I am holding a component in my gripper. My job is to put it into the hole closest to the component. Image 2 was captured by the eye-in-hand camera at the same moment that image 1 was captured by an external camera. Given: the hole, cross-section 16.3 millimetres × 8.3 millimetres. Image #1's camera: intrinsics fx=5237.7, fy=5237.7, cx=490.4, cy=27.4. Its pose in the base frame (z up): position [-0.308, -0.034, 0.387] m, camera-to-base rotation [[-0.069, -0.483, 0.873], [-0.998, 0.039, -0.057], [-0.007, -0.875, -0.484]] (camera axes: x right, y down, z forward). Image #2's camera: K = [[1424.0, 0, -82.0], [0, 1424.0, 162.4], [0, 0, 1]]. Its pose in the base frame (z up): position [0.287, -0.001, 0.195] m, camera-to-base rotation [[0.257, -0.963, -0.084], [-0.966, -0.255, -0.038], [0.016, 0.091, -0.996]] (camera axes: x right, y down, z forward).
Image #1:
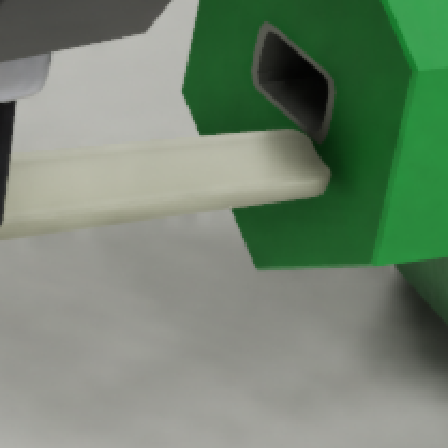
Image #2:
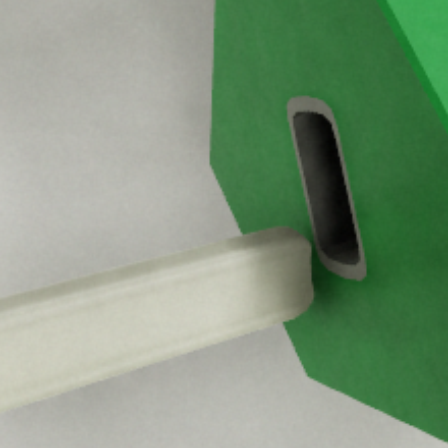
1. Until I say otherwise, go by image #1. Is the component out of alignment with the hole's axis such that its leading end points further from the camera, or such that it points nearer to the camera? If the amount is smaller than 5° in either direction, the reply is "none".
none

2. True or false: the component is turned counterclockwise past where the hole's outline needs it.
False

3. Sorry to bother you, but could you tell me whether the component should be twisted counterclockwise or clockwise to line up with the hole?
Counterclockwise

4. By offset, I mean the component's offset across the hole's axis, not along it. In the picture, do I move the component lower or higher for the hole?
Move it higher in the picture.

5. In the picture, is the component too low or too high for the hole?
It's too low in the picture.

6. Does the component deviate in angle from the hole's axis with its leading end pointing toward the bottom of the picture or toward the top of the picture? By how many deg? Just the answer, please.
0°

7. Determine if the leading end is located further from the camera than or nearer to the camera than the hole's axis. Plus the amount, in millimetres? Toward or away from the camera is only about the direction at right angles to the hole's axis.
5 mm nearer
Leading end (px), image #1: (317, 161)
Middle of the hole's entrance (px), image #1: (292, 81)
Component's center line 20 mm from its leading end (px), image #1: (183, 176)
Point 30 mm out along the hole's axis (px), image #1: (94, 104)
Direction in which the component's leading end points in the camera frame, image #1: [0.83, -0.08, 0.55]
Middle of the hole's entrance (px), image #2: (325, 187)
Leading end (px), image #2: (307, 266)
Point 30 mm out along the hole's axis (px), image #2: (53, 272)
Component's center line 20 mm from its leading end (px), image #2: (135, 316)
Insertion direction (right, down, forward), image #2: [0.94, -0.27, 0.20]
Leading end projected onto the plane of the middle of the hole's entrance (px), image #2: (312, 265)
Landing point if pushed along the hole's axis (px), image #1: (321, 160)

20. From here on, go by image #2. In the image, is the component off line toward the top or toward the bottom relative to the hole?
Toward the bottom

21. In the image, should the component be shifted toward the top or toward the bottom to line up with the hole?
Toward the top
